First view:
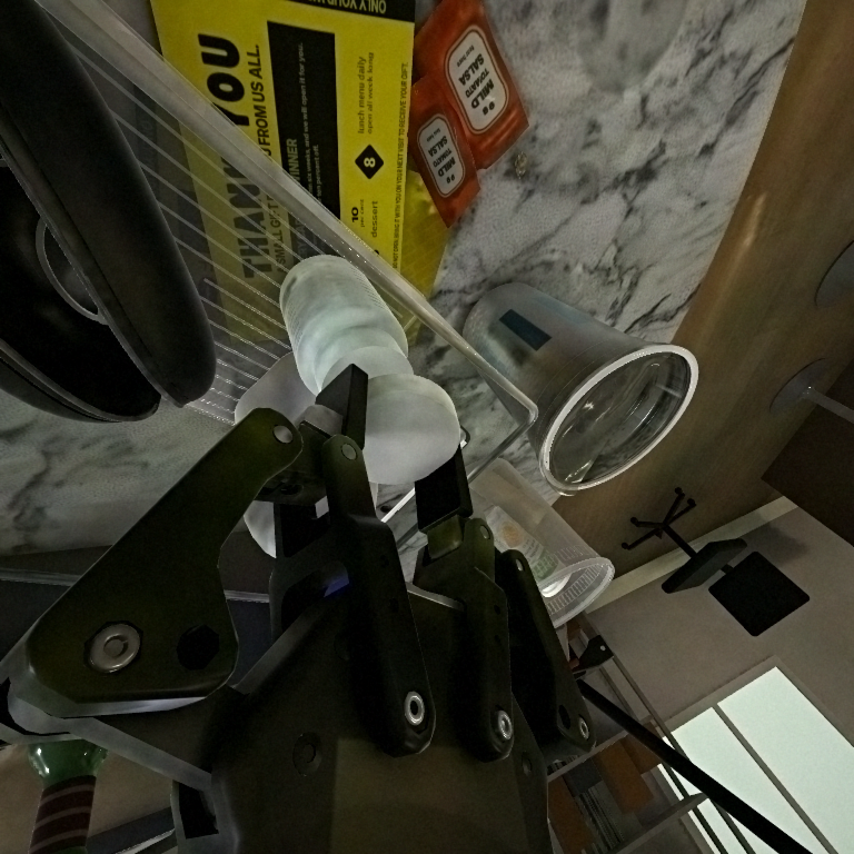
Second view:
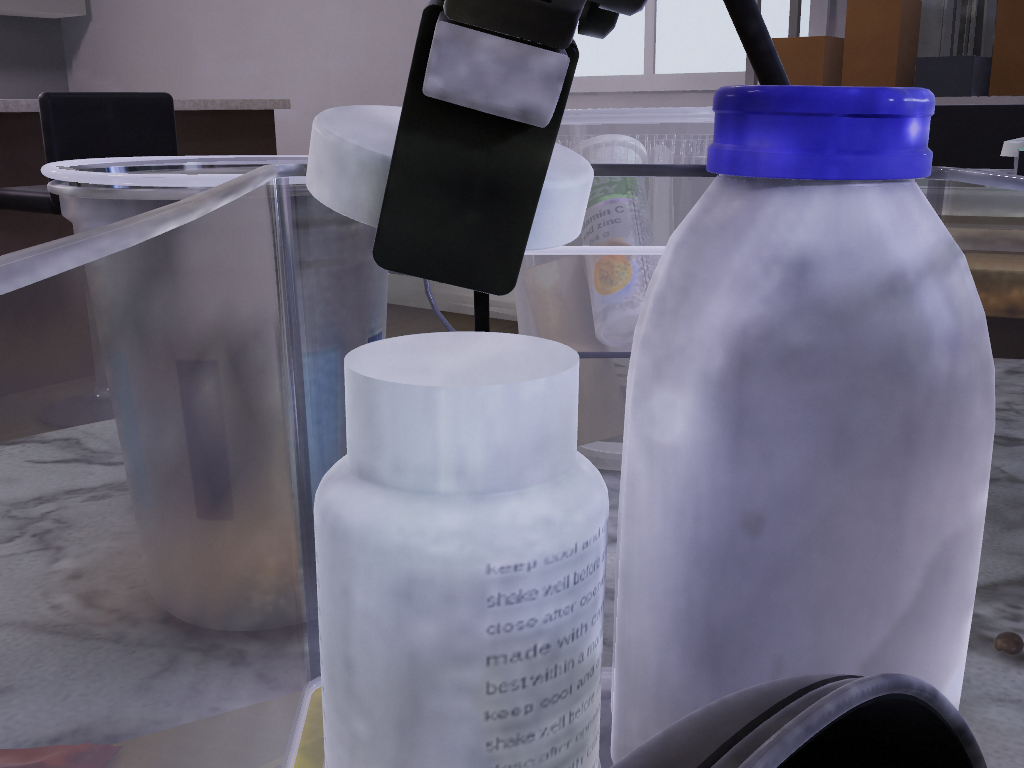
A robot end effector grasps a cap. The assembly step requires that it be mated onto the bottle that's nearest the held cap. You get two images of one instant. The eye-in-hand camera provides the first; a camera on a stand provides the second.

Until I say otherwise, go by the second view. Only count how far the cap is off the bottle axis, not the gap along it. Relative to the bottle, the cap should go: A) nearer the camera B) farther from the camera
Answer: A
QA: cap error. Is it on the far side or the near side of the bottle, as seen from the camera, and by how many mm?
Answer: Far side, 1.5 mm
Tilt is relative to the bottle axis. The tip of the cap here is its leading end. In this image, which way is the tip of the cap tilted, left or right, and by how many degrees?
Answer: Left, 11 degrees
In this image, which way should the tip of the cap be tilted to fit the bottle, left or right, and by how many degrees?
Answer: Right, 11 degrees
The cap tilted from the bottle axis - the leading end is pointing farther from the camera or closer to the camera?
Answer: farther
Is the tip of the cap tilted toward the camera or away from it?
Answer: away
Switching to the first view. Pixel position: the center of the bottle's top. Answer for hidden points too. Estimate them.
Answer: (369, 389)
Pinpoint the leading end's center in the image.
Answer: (395, 423)
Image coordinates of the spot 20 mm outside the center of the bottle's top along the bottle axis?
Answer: (384, 417)
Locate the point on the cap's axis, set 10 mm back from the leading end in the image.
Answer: (397, 441)
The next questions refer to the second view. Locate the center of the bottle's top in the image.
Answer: (462, 354)
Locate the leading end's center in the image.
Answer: (445, 203)
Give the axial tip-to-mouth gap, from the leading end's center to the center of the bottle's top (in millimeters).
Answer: 25.9 mm
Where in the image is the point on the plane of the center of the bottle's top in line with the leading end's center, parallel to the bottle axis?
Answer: (449, 353)
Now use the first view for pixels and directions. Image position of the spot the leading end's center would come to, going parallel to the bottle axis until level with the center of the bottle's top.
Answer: (375, 386)
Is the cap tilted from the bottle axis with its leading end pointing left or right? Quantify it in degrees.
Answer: right, 14 degrees
